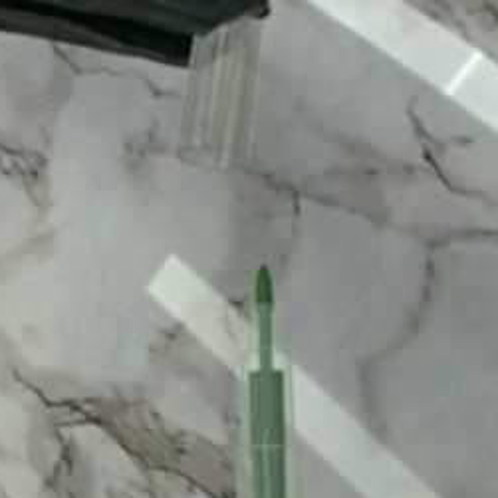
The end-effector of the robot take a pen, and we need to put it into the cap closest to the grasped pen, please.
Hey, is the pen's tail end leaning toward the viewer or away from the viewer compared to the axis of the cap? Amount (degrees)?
Away, 3°
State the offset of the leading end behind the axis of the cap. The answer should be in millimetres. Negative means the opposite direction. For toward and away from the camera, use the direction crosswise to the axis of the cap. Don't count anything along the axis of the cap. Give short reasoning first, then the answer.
Leading end at [263, 264], cap at [211, 158]
Gap along the axis ≈ 12.4 mm
Pushed straight in, it lands at [272, 184]
Its miss has a component of 18.8 px away from the viewer
Scale that way ≈ 2.1 px/mm
Offset = 18.8 / 2.1 = 9.0 mm
=> 9.0
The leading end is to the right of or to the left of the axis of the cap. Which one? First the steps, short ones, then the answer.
Leading end at [263, 264], cap at [211, 158]
Gap along the axis ≈ 12.4 mm
Pushed straight in, it lands at [272, 184]
Its miss has a component of 64.1 px to the right
Scale that way ≈ 6.87 px/mm
Offset = 64.1 / 6.87 = 9.3 mm
=> Right
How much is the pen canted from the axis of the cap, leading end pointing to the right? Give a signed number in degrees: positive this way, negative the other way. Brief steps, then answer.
Leading end at [263, 264]
30 mm back along its center line: [268, 466]
If it were straight, that would be at [241, 465]
The difference has a component of 28.1 px to the right
At about 6.84 px/mm, that's 28.1 / 6.84 = 4.1 mm
Its tail end leans asin(4.1 / 30) = 8° that way, so its leading end points to the left
=> -8
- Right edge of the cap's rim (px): [241, 162]
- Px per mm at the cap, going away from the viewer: 2.2
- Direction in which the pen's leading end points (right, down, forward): [-0.03, -1.00, -0.06]
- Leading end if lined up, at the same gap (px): [200, 242]
